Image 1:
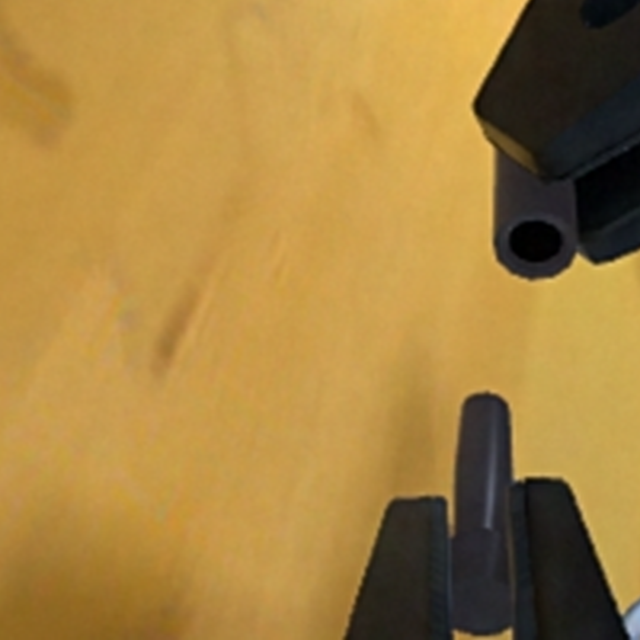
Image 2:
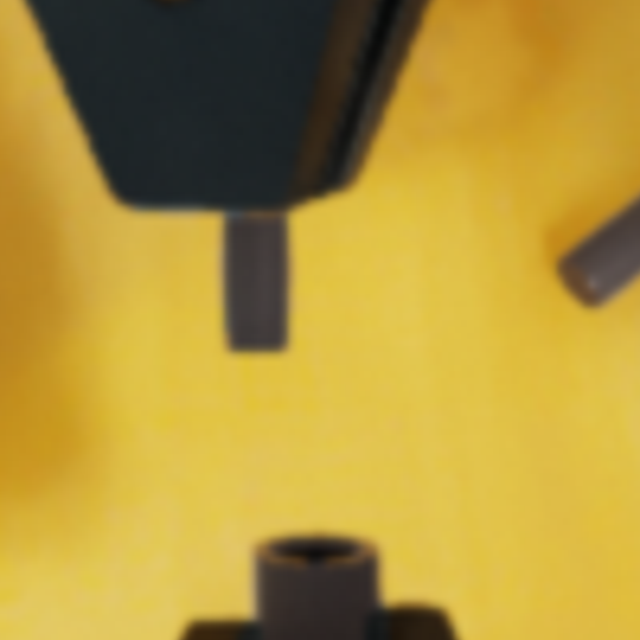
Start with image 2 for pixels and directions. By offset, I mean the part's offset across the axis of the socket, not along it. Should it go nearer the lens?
Yes
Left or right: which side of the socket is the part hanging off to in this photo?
left
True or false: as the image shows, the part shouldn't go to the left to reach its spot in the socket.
True
